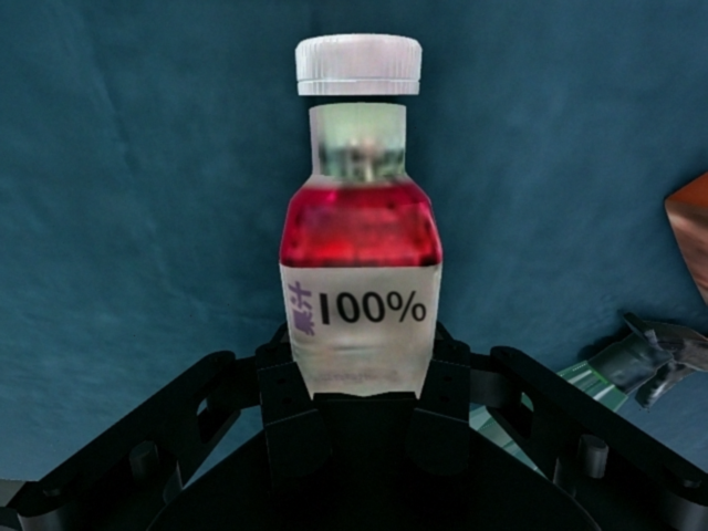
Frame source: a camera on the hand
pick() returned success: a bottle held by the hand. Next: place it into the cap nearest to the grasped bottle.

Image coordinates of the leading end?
(357, 108)

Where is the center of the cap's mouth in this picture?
(358, 94)

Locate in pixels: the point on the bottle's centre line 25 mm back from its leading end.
(358, 182)

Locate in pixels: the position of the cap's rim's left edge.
(305, 94)

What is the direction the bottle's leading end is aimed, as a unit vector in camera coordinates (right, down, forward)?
[-0.02, -0.91, -0.42]

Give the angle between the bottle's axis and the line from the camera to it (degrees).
85

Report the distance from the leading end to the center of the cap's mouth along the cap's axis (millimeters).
4.2

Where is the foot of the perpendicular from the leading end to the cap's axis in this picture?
(358, 108)

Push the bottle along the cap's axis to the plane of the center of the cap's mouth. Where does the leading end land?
(357, 94)

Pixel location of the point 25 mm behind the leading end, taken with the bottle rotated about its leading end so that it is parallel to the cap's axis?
(356, 181)

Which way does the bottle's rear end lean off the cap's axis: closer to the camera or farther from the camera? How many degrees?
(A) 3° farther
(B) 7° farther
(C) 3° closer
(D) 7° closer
D

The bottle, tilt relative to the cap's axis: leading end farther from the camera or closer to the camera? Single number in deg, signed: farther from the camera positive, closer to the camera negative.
7

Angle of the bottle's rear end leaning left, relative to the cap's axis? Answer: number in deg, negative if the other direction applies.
-1

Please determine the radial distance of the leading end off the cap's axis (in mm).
2.2
